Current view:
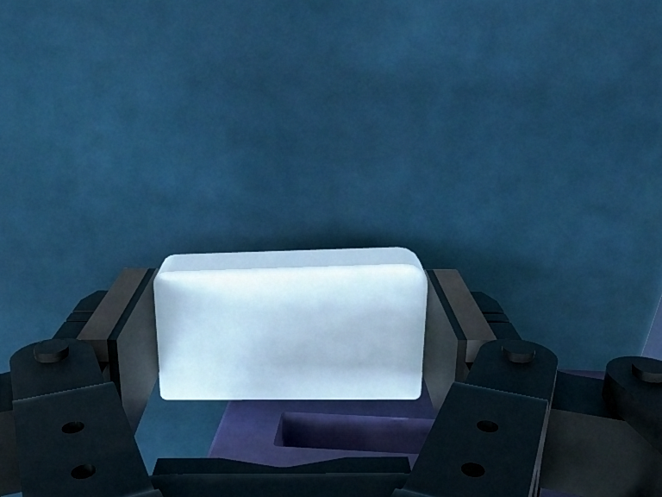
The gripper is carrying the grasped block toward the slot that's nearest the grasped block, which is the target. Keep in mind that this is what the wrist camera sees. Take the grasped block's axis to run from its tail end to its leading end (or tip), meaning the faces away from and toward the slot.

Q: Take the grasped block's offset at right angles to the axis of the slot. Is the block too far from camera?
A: Yes
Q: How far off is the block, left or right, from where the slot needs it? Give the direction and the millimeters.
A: 25 mm left
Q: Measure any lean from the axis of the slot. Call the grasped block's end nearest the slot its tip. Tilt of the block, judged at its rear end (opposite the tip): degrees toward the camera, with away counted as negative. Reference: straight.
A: -3°
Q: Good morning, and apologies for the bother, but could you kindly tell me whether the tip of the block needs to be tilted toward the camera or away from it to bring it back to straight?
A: Away
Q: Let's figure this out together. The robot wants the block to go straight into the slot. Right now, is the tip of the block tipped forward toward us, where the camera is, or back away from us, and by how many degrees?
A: Forward toward us, 3 degrees.
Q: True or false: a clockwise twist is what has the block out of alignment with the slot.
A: False
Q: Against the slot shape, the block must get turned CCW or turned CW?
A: CW
